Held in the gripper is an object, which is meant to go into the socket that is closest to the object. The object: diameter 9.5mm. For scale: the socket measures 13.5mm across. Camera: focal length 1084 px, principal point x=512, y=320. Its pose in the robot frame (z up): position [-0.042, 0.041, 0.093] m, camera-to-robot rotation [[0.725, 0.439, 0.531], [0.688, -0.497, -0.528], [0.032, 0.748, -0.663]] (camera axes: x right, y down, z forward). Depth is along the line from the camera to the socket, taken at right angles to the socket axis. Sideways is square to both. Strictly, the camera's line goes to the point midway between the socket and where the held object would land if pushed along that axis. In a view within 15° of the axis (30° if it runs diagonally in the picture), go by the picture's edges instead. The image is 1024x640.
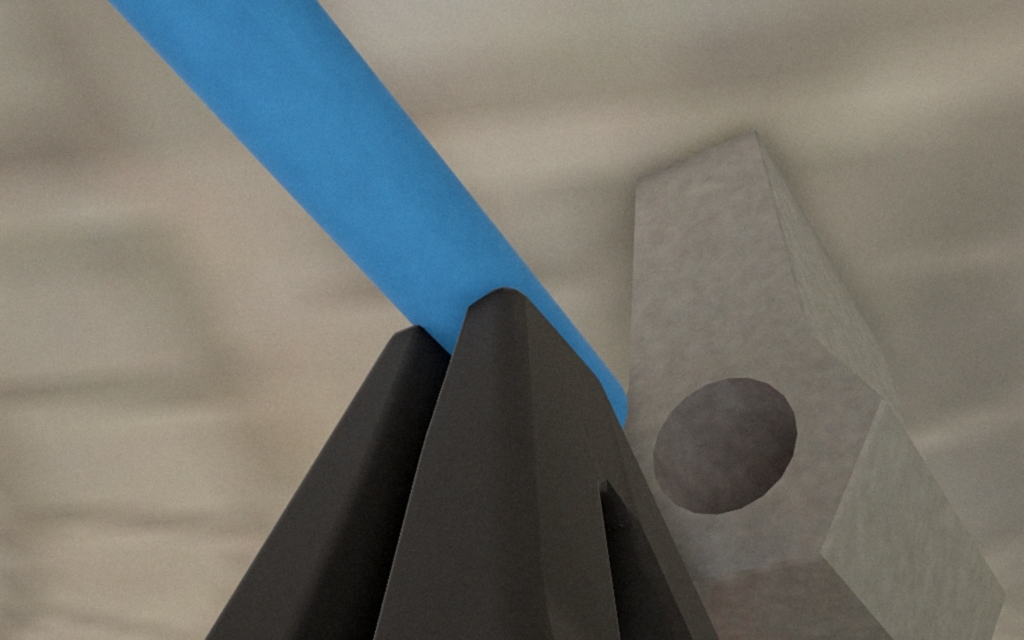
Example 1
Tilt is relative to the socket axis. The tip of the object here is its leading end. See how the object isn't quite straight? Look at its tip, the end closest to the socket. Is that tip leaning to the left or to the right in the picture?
Left
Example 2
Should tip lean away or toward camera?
toward
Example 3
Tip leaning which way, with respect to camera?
Away from the camera.
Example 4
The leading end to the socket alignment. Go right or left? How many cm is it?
0.8 cm right
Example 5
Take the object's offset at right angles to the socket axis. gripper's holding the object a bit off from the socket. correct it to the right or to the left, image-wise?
to the right
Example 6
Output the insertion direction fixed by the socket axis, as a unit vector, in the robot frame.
[0.97, -0.25, 0.00]
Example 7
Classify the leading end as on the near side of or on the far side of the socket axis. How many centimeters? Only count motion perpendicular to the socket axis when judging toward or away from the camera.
0.5 cm to the far side
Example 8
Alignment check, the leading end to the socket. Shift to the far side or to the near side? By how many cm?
0.5 cm to the near side
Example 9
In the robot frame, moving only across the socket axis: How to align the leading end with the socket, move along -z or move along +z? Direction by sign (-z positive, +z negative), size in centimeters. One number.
0.0
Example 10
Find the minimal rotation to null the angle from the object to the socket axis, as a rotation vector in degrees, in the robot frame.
[-1, -3, 5]
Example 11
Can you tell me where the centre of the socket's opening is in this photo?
x=722, y=443
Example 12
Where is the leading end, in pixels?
x=580, y=422
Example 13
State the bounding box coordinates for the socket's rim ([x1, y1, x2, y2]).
[653, 377, 797, 513]
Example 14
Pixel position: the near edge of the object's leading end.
x=610, y=457
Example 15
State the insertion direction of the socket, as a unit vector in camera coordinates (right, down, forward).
[0.53, 0.55, 0.65]
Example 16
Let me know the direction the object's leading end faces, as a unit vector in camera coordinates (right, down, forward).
[0.46, 0.54, 0.71]
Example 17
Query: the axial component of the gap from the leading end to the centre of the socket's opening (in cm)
0.9
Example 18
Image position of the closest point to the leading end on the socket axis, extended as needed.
x=676, y=390
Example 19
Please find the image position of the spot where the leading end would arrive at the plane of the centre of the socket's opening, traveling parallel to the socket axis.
x=630, y=472
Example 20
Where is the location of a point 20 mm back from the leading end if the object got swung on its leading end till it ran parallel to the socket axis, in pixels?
x=448, y=291
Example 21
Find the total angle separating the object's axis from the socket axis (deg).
6
